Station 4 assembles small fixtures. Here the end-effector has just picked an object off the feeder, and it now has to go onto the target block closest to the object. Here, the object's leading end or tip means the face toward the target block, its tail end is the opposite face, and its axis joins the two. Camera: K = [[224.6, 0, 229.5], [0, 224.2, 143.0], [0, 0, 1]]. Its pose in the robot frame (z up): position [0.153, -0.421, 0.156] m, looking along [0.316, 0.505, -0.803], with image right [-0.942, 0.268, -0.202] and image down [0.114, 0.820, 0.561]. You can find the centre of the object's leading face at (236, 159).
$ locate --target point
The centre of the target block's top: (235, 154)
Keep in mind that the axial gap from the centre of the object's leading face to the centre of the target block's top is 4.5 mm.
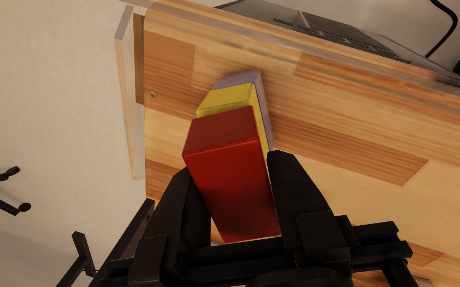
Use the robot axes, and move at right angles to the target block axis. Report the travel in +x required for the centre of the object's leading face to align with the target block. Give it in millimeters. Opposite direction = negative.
1.6
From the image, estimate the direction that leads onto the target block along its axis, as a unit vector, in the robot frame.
[0.00, 0.00, -1.00]
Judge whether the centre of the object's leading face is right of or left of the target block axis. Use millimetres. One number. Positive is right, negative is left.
1.5
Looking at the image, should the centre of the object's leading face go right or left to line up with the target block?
Left
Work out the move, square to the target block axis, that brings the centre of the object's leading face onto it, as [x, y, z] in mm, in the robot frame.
[1.6, -0.2, 0.0]
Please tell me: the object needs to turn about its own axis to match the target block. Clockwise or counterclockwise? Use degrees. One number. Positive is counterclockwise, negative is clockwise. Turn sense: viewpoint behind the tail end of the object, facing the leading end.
1
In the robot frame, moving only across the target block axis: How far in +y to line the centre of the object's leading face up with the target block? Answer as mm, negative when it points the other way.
-0.2
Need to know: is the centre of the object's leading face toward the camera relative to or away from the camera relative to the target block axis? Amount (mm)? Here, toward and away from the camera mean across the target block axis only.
Toward, 0.5 mm
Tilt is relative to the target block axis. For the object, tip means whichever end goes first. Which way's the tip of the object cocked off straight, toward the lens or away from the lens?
Away
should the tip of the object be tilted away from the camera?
no
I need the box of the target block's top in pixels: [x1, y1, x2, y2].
[193, 101, 270, 193]
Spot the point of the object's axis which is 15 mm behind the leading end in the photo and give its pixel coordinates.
(237, 179)
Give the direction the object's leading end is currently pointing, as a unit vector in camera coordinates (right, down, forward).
[0.00, -0.56, 0.83]
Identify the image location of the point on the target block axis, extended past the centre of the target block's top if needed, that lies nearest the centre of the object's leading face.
(233, 159)
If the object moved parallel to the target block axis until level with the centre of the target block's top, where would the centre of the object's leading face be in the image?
(238, 154)
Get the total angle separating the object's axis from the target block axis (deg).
12°
